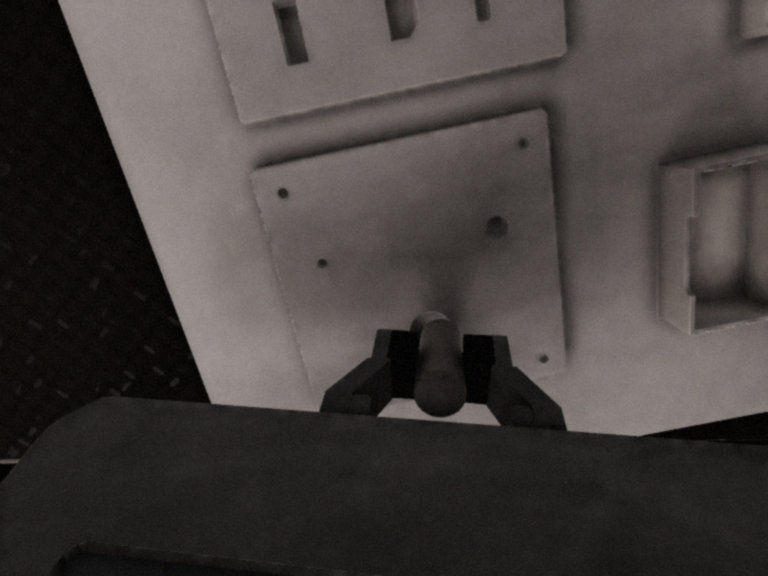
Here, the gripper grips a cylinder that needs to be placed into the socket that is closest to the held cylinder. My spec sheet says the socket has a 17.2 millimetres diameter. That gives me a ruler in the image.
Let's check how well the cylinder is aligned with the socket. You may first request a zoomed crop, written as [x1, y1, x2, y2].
[370, 290, 530, 450]
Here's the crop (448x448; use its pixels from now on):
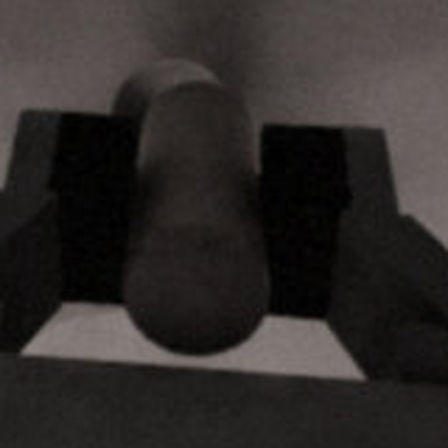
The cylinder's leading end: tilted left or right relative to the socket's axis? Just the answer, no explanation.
Right
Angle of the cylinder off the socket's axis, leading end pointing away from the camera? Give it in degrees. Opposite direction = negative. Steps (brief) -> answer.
Leading end at (197, 132)
30 mm back along its center line: (196, 218)
If it were straight, that would be at (235, 236)
The difference has a component of 27.6 px closer to the camera
At about 7.17 px/mm, that's 27.6 / 7.17 = 3.8 mm
Its back end leans asin(3.8 / 30) = 7° that way, so its leading end points farther from the camera
=> 7
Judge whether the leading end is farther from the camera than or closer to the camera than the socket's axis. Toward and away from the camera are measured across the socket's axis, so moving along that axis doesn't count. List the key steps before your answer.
Leading end at (197, 132), socket at (170, 113)
Gap along the axis ≈ 5.5 mm
Pushed straight in, it lands at (191, 116)
Its miss has a component of 9.4 px farther from the camera
Scale that way ≈ 6.1 px/mm
Offset = 9.4 / 6.1 = 1.5 mm
=> Farther
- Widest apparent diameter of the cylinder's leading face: 111 px
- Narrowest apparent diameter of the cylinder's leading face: 103 px
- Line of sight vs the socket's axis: 26°
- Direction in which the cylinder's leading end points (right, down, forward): [0.12, -0.25, 0.96]
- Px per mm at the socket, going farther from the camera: 6.1
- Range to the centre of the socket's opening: 19.1 cm
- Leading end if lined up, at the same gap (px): (175, 129)
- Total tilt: 10°
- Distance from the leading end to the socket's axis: 3.3 mm
